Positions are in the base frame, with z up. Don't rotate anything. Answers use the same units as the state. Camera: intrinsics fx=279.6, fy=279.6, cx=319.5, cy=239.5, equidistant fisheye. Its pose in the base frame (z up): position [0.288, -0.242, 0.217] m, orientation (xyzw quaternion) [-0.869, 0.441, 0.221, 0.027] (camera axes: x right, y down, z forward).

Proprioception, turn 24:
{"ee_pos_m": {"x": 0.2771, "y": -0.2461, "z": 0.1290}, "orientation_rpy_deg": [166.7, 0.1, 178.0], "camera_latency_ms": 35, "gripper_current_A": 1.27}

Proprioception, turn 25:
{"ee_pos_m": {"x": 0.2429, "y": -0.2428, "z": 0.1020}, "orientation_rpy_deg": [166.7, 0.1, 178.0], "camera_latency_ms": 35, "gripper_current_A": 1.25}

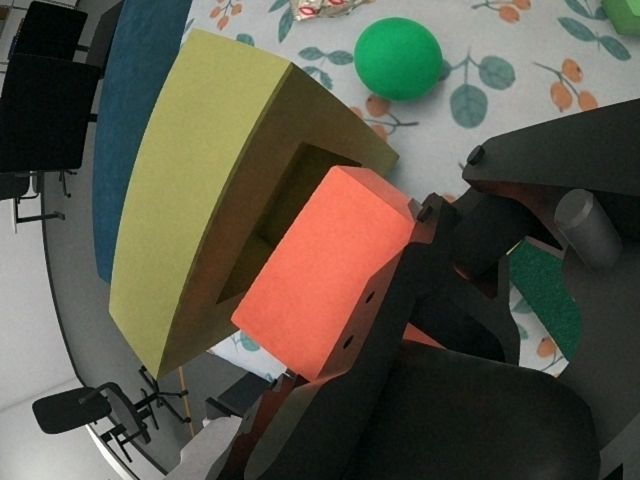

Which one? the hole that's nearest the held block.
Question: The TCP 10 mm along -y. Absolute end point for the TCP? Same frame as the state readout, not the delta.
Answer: {"x": 0.2429, "y": -0.2528, "z": 0.1020}
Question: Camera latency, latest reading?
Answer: 35 ms
